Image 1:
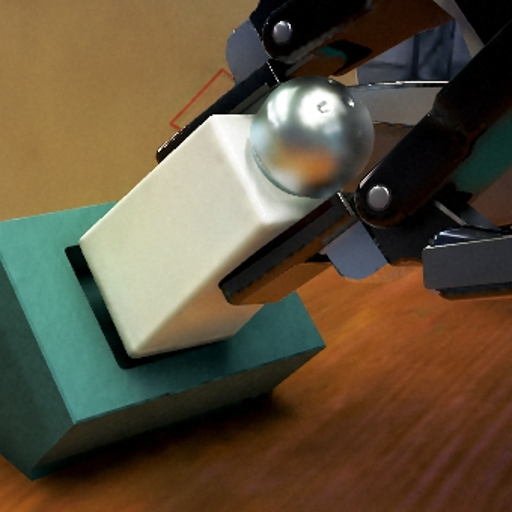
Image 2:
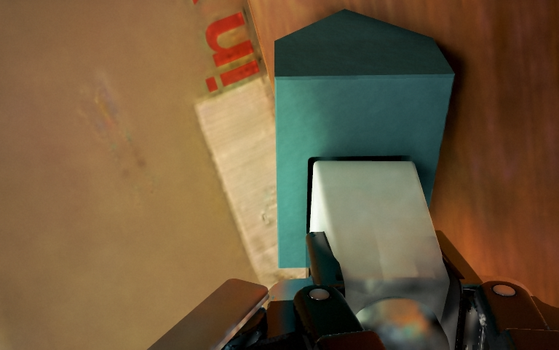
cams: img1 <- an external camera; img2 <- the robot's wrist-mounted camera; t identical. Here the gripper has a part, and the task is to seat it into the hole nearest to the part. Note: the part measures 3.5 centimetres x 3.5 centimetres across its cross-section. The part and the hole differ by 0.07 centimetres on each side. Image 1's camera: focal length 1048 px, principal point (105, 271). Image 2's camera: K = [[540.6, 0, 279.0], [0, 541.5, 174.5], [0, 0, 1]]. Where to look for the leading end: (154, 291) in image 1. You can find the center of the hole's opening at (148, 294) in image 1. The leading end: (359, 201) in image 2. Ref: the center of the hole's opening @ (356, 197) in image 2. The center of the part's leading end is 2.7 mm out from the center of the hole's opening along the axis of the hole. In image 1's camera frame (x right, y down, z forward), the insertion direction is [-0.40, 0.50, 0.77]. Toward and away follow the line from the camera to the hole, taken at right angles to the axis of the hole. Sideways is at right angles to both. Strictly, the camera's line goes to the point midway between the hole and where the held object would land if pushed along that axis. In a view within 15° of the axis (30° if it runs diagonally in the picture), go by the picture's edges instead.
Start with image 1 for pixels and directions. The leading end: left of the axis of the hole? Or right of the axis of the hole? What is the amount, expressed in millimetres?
Right, 1 mm

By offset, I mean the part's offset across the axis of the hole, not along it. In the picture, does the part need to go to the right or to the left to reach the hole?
It needs to go to the left.

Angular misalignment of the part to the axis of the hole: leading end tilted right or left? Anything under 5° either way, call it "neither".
neither

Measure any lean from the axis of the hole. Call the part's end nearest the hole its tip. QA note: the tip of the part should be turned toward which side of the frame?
Right

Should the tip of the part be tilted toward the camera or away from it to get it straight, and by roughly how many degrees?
Away from the camera, 4°

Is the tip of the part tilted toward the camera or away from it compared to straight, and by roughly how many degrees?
Toward the camera, 4°

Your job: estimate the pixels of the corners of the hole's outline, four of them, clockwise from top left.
(62, 247), (172, 226), (231, 339), (121, 371)

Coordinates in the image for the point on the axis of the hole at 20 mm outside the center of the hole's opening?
(183, 255)

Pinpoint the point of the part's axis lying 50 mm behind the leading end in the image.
(266, 181)

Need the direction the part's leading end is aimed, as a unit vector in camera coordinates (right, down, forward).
[-0.47, 0.51, 0.72]

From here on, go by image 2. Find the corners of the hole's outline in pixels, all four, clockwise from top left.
(308, 156), (413, 155), (400, 234), (306, 235)

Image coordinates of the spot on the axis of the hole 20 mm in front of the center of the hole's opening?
(364, 234)

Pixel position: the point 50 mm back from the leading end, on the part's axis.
(384, 301)

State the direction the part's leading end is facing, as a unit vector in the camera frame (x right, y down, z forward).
[-0.02, -0.52, 0.86]

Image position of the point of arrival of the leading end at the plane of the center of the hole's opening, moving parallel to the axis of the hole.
(358, 197)

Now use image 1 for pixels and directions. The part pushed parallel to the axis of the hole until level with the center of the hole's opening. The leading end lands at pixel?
(150, 296)

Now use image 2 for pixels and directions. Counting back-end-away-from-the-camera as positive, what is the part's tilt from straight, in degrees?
-4 degrees

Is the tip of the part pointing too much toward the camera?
No

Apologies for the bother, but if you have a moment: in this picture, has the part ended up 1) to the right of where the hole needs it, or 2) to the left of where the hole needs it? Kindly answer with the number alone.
1

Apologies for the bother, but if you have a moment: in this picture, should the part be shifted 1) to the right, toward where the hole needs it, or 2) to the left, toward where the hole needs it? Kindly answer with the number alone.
2
